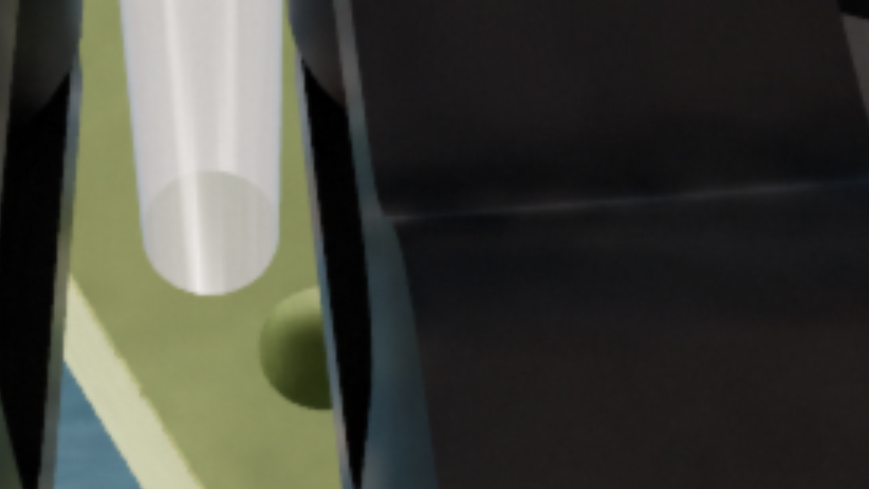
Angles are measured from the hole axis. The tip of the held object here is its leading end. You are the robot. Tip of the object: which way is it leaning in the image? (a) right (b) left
b
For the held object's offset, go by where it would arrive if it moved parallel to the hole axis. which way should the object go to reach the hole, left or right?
right
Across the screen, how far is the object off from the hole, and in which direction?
8 mm to the left
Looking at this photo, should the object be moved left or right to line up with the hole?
It should be moved right.
